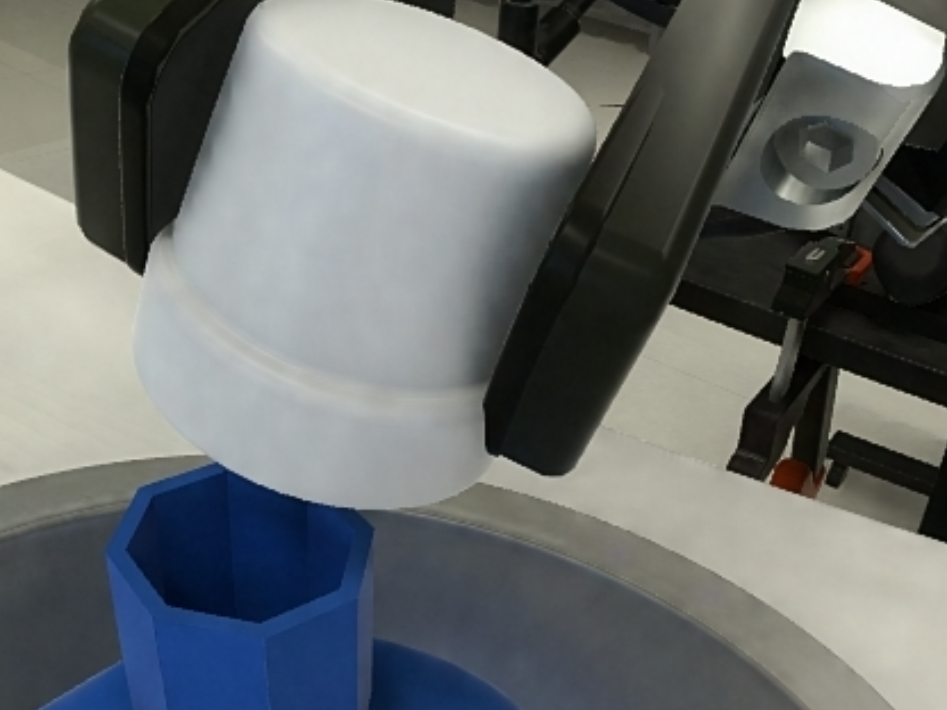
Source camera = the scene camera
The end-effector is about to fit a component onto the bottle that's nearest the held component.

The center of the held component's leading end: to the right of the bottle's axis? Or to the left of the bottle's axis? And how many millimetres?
Right, 6 mm
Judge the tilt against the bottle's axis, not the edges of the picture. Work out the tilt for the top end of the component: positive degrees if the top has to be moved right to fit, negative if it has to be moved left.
-13°
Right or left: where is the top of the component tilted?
right
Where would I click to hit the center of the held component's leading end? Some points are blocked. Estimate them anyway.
(320, 377)
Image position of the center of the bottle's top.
(241, 540)
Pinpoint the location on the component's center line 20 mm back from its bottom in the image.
(414, 103)
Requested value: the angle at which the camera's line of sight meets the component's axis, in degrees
56 deg
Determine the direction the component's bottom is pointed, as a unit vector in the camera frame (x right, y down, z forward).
[-0.40, 0.86, 0.31]
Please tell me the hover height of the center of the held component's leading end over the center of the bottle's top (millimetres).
15 mm
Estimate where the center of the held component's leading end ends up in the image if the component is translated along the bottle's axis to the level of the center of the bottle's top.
(316, 552)
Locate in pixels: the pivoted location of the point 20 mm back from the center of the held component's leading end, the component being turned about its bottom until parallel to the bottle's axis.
(338, 82)
